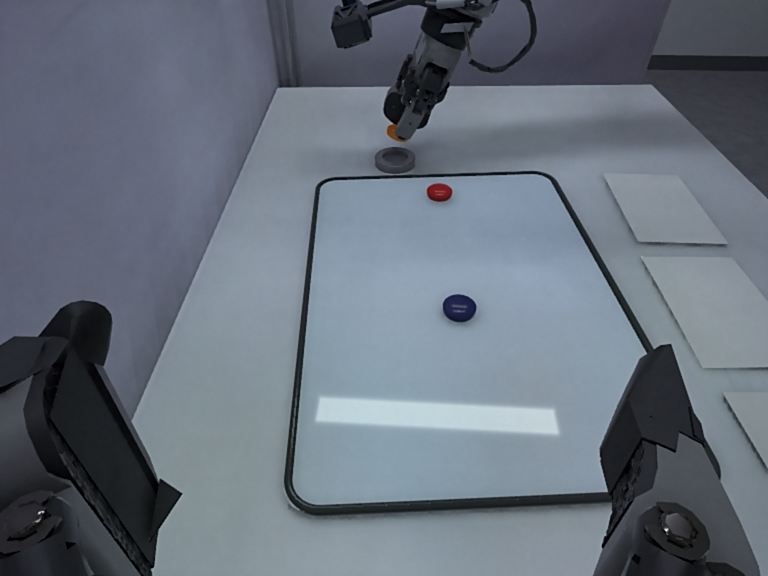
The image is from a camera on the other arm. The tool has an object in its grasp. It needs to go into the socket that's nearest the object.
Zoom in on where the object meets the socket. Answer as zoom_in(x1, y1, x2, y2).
zoom_in(360, 100, 460, 200)
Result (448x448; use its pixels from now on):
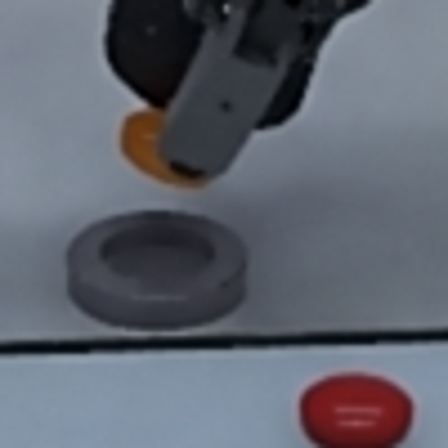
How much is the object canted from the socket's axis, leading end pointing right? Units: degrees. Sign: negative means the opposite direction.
-20
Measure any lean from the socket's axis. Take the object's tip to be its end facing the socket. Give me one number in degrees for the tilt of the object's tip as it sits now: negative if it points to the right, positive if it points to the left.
+20°
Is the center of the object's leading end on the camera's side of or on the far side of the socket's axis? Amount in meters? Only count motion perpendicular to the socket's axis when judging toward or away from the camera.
Hard to tell from this view: probably between 0.0100 m to the camera's side and 0.0020 m to the far side. A closer look or another angle would help.
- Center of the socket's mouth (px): (157, 252)
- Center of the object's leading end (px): (166, 160)
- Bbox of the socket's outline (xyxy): [99, 225, 215, 280]
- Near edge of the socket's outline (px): (157, 281)
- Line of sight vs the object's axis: 67°
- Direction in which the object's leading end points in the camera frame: [-0.33, 0.70, 0.63]
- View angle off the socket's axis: 62°
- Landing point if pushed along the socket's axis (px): (165, 252)
